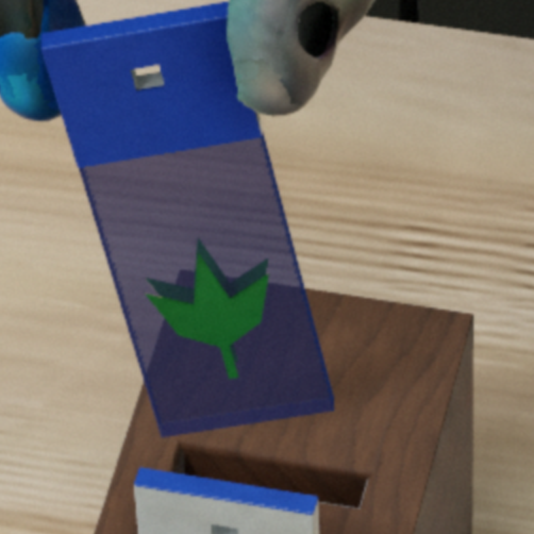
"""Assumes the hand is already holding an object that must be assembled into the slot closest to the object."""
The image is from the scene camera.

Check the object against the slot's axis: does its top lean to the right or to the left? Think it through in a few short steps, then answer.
Leading end at (247, 417)
50 mm back along its center line: (175, 165)
If it were straight, that would be at (234, 186)
The difference has a component of 58.5 px to the left
At about 7.25 px/mm, that's 58.5 / 7.25 = 8.1 mm
Its top leans asin(8.1 / 50) = 9° that way, so its leading end points to the right
So: left

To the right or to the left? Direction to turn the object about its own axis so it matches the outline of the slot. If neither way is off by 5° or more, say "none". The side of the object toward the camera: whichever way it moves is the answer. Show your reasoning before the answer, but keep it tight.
Across its leading end, its midline runs from (161, 431) to (334, 404)
Matched to the slot, that would run from (164, 415) to (332, 420)
So it's rolled about 15° to the right
So: left

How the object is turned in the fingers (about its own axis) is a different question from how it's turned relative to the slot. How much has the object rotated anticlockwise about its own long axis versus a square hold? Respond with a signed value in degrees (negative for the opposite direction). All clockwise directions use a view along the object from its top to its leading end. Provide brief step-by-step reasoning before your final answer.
Across its leading end, its midline runs from (161, 431) to (334, 404)
Square in the fingers, that would run from (164, 415) to (332, 420)
So it's rolled about 15° anticlockwise
So: +15

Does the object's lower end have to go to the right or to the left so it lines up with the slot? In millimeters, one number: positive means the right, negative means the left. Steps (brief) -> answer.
Leading end at (247, 417), slot at (270, 474)
Gap along the axis ≈ 13.4 mm
Pushed straight in, it lands at (250, 475)
Its miss has a component of 19.7 px to the left
Scale that way ≈ 6.75 px/mm
Offset = 19.7 / 6.75 = 2.9 mm
So: +2.9

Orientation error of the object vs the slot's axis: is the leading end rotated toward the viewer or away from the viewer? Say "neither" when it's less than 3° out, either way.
toward

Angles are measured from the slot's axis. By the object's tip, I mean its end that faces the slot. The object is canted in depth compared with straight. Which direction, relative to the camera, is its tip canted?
Toward the camera
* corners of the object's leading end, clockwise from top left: (161, 423), (334, 396), (334, 412), (161, 438)
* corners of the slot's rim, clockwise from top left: (181, 443), (370, 473), (361, 507), (170, 476)
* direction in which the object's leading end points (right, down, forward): [0.24, 0.68, 0.69]
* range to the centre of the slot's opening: 68.7 cm
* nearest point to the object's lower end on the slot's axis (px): (267, 417)
